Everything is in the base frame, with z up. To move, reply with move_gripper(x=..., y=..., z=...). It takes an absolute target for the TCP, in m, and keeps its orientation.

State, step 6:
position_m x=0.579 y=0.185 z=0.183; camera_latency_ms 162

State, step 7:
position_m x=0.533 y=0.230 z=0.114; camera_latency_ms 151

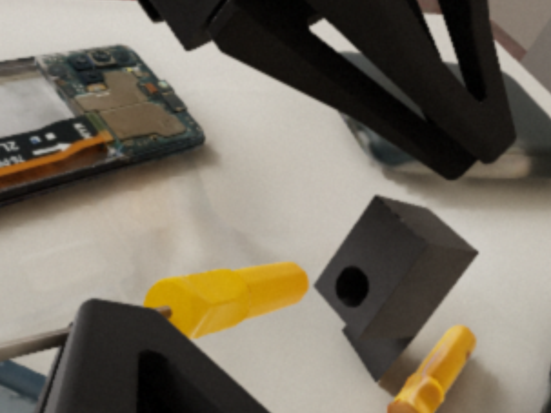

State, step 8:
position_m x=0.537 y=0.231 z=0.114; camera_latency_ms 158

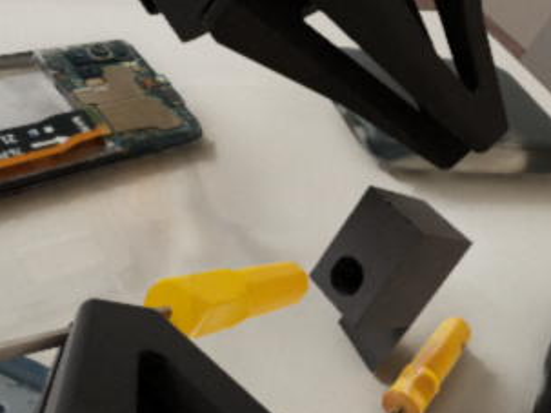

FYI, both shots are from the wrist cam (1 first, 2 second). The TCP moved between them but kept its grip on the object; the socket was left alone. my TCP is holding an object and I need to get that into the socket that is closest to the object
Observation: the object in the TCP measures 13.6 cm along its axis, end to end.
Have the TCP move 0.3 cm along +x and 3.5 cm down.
move_gripper(x=0.540, y=0.231, z=0.079)
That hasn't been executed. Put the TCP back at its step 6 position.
move_gripper(x=0.579, y=0.185, z=0.183)
